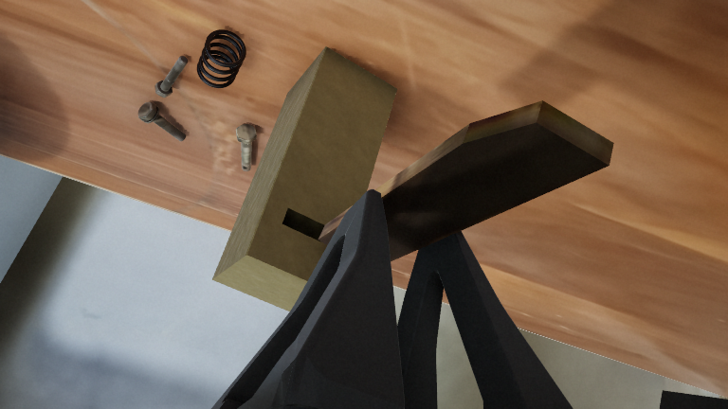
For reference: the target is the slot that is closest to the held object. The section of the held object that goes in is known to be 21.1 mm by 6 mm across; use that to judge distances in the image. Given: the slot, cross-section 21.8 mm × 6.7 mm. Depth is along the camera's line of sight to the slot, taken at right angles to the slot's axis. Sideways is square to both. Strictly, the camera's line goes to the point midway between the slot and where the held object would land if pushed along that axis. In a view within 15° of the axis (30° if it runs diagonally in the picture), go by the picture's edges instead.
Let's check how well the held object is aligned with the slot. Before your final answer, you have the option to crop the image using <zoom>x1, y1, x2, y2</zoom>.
<zoom>230, 80, 500, 350</zoom>
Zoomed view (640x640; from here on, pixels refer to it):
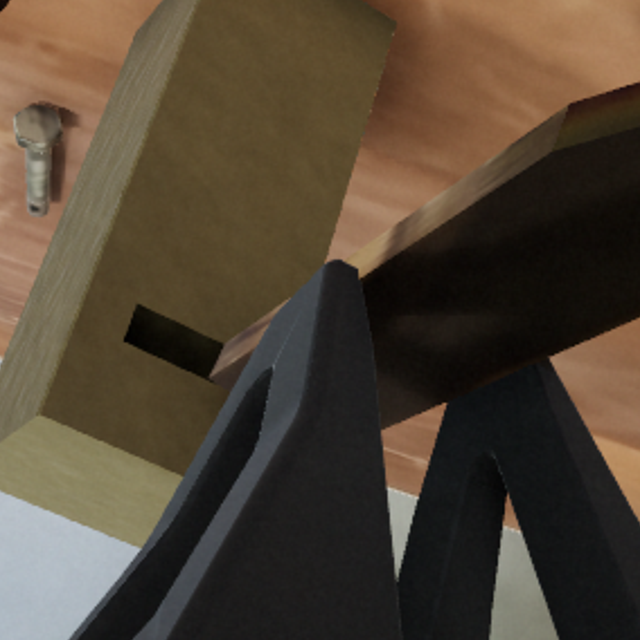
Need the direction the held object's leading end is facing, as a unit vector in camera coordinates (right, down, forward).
[-0.47, 0.31, 0.83]
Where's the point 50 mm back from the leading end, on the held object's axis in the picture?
(477, 289)
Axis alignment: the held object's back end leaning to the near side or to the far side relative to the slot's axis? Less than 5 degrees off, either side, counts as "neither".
neither
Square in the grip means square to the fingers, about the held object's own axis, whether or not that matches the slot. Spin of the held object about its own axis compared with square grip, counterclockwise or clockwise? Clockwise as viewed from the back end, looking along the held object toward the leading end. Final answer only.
Clockwise
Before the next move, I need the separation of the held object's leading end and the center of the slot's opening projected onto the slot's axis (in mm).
17.7 mm
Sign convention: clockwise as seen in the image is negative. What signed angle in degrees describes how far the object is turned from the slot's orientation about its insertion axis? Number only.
-7
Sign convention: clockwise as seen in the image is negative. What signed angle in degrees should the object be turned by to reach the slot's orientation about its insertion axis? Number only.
7
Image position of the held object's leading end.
(276, 399)
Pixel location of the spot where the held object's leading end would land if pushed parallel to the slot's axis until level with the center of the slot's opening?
(223, 426)
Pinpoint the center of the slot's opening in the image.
(193, 351)
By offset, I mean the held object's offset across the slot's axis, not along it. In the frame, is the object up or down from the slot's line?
It's down from the line in the frame.
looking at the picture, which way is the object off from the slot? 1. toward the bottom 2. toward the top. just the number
1
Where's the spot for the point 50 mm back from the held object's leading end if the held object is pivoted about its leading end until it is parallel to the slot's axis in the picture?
(481, 294)
